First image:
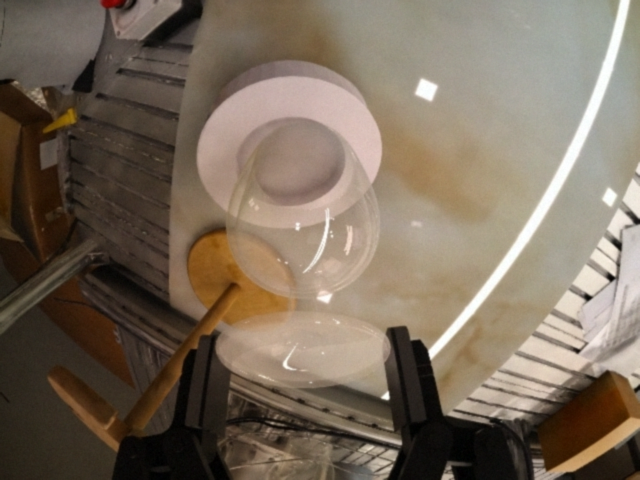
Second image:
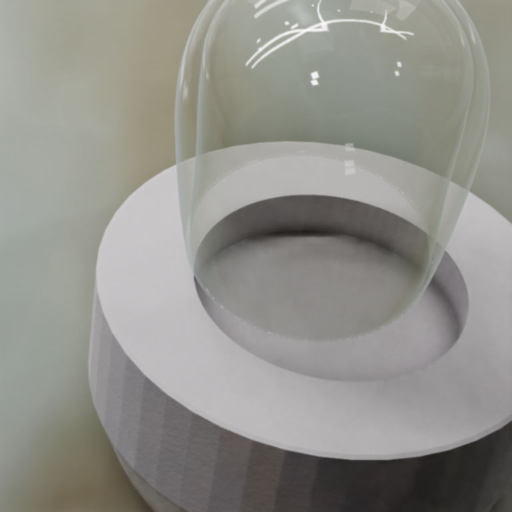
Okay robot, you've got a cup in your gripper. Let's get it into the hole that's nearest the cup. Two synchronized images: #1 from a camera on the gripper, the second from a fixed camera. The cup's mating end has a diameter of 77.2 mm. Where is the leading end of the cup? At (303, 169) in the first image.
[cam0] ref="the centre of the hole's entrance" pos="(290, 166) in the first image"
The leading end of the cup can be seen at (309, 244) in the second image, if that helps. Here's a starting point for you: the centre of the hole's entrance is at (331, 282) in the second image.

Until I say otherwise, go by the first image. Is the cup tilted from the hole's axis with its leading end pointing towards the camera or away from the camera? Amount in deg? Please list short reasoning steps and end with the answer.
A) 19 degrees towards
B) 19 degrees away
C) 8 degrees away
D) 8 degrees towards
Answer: If it were straight, the cup would be seen about 37° from end-on
It's seen about 29° from end-on
Its rear end leans 37 - 29 = 8° towards the camera, so its leading end points away from the camera
Answer: C

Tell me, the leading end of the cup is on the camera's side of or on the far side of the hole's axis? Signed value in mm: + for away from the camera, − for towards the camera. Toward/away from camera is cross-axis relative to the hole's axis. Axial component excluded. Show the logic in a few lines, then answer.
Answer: The first image: leading end at (303, 169), hole at (290, 166)
The second image: leading end at (309, 244), hole at (331, 282)
Let g be the gap along the axis, d the offset away from the first image's camera, and s the offset to the right in the first image
s ≈ 9.2 mm
In the first image it looks 3.1 mm out along the axis: 0.59 g + 0.8 d - 0.03 s = 3.1
In the second image it looks -8.6 mm across the axis (right is positive): 0.65 d - 0.76 s = -8.6
Solving: g = 9.1 mm, d = -2.5 mm
Answer: -2.5
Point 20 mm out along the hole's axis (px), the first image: (292, 183)
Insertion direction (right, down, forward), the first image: [-0.14, -0.77, 0.62]
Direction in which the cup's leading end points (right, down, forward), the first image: [-0.04, -0.69, 0.73]
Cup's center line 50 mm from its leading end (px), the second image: (328, 123)
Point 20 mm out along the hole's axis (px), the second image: (342, 230)
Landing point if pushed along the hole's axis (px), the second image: (305, 267)
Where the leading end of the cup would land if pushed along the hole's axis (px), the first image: (302, 161)

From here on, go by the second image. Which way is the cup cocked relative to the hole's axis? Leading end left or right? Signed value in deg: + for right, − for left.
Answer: 1

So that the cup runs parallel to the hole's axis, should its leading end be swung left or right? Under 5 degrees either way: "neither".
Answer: neither
